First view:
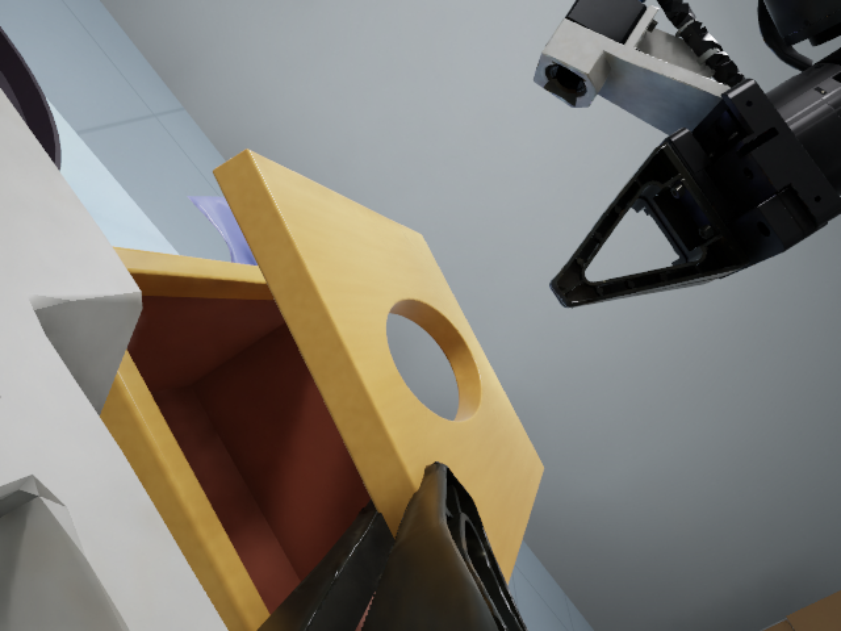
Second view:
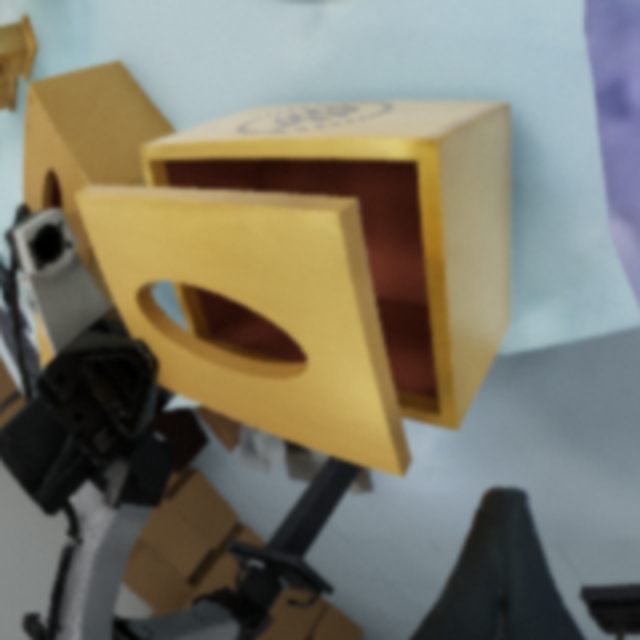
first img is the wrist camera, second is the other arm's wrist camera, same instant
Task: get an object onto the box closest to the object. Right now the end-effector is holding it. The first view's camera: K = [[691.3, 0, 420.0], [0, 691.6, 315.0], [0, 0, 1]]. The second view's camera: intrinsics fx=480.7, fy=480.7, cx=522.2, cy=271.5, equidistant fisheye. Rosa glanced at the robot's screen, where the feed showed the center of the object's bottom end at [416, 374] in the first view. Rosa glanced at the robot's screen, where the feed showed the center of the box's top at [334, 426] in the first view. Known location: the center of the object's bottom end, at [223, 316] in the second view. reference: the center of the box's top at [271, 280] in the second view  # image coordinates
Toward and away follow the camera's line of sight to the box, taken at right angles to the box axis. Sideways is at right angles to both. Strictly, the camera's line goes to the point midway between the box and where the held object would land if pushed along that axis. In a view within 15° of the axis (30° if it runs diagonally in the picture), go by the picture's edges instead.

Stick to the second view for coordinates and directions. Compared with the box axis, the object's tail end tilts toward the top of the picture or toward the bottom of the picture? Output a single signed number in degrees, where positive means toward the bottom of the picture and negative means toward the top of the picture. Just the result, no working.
4

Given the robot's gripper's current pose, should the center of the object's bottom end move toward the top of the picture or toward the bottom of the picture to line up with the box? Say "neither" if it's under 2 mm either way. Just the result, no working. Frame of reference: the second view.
neither
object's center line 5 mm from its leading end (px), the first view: [431, 366]
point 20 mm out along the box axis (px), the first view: [388, 392]
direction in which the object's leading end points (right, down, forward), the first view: [-0.86, 0.47, 0.21]
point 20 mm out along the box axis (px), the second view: [240, 304]
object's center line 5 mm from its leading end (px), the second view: [214, 324]
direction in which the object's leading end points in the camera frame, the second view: [0.23, -0.50, 0.83]
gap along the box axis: 30.1 mm
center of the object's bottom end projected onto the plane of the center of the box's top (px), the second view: [271, 280]
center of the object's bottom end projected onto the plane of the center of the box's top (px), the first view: [334, 425]

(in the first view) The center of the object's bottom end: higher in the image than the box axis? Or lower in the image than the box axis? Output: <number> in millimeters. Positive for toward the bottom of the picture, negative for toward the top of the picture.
-0.3
